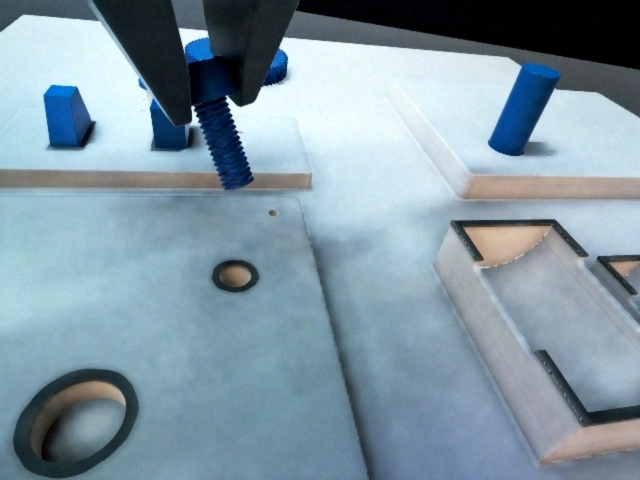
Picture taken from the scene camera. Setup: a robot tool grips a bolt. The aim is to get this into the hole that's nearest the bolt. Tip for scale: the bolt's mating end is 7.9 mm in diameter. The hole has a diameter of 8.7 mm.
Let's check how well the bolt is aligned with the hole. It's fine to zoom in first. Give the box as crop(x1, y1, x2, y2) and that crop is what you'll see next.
crop(110, 40, 410, 340)
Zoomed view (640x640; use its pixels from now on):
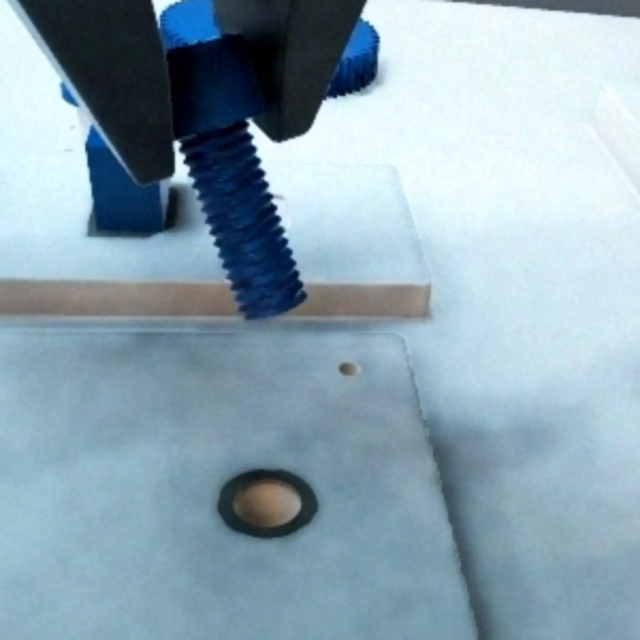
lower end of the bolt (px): [274, 306]
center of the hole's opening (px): [267, 502]
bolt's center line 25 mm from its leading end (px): [192, 77]
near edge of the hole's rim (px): [267, 527]
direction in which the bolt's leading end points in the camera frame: [0.25, 0.87, 0.42]
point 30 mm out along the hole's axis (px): [267, 314]
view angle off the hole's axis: 44°
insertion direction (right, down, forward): [-0.13, 0.75, 0.65]
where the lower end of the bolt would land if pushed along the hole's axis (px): [273, 487]
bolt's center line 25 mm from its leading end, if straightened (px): [275, 86]

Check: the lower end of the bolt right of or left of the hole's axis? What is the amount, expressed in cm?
right, 0.07 cm

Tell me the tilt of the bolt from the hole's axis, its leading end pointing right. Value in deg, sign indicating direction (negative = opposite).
19

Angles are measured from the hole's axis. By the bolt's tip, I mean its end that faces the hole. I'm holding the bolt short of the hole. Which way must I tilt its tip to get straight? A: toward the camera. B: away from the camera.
B

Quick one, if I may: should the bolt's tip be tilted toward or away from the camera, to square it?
Away

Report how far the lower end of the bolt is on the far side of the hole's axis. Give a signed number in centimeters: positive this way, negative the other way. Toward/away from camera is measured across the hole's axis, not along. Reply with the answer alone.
0.27

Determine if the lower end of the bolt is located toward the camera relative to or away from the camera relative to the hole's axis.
away
